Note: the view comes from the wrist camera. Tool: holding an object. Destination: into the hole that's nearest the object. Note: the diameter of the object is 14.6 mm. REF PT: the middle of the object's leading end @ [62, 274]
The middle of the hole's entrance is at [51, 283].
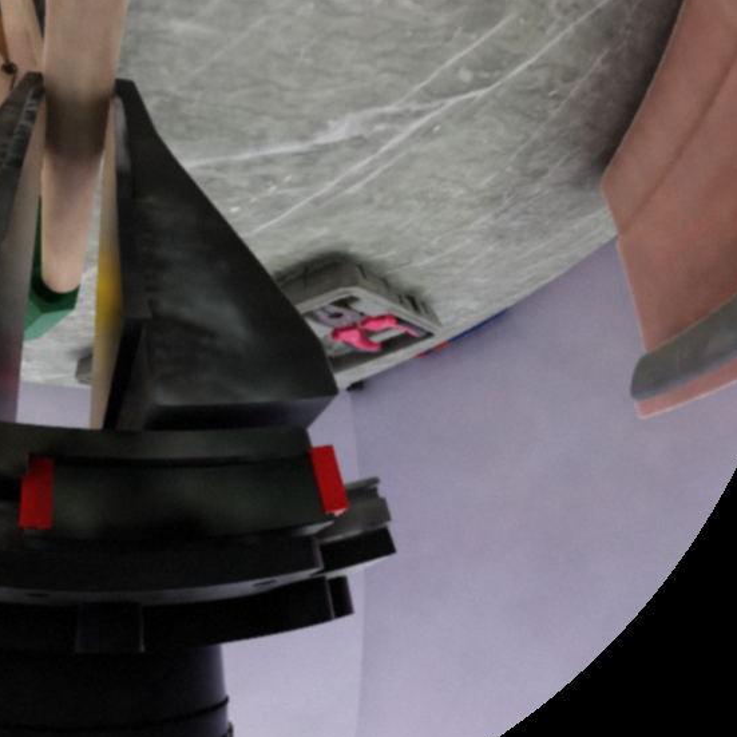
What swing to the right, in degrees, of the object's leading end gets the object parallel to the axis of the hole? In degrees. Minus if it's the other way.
-18

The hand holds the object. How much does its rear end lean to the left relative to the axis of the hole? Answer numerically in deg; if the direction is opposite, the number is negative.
18

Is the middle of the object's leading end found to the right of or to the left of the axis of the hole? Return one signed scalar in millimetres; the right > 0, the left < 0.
2

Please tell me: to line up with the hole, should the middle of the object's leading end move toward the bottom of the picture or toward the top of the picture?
Down

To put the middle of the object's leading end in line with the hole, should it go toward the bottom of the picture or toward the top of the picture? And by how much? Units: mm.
Down, 2 mm
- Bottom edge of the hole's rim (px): [50, 303]
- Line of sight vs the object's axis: 24°
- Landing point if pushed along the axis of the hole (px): [56, 279]
